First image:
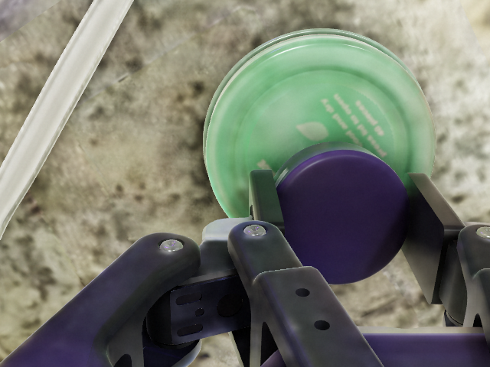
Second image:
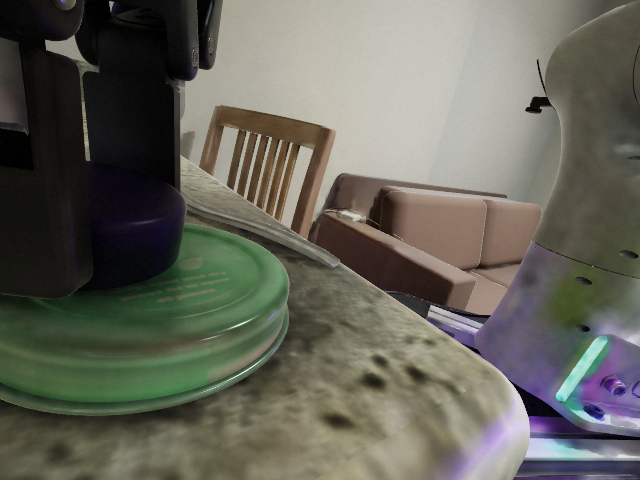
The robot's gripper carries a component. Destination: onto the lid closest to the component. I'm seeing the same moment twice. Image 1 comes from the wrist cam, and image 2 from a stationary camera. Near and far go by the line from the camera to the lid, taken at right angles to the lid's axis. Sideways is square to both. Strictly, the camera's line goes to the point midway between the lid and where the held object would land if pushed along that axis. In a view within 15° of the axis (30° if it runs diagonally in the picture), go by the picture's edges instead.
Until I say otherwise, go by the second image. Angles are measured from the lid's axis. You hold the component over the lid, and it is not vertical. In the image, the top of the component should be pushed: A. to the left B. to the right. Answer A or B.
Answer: A

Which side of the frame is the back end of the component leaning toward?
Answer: Right

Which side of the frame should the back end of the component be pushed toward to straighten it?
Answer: Left

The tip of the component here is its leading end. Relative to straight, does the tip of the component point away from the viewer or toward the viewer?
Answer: away

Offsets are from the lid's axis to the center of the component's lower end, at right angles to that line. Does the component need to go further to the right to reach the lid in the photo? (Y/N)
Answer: Y

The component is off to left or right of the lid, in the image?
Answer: Left

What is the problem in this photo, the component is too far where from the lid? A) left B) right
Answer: A
